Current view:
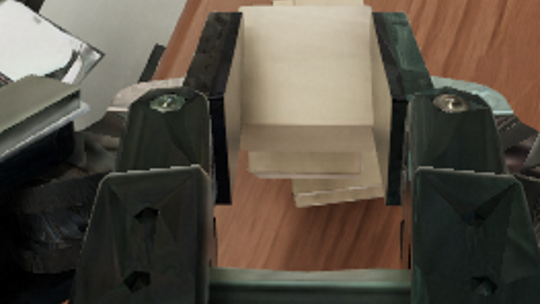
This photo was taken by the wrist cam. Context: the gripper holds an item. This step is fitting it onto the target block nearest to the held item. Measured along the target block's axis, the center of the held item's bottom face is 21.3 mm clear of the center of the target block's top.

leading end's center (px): [305, 92]
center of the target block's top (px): [305, 112]
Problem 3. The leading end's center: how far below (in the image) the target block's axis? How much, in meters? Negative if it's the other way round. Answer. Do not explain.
-0.002
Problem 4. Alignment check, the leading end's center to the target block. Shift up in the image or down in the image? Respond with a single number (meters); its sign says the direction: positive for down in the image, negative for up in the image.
0.002
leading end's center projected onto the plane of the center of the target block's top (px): [305, 106]
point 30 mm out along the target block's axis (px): [306, 93]
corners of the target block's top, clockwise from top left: [250, 54], [362, 55], [364, 174], [246, 173]
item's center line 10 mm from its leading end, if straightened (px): [306, 84]
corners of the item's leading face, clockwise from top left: [242, 39], [367, 37], [376, 152], [237, 153]
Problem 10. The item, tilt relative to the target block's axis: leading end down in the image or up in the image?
down
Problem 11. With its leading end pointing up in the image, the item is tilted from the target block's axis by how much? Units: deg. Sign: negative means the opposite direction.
-18.4
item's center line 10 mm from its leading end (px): [305, 70]
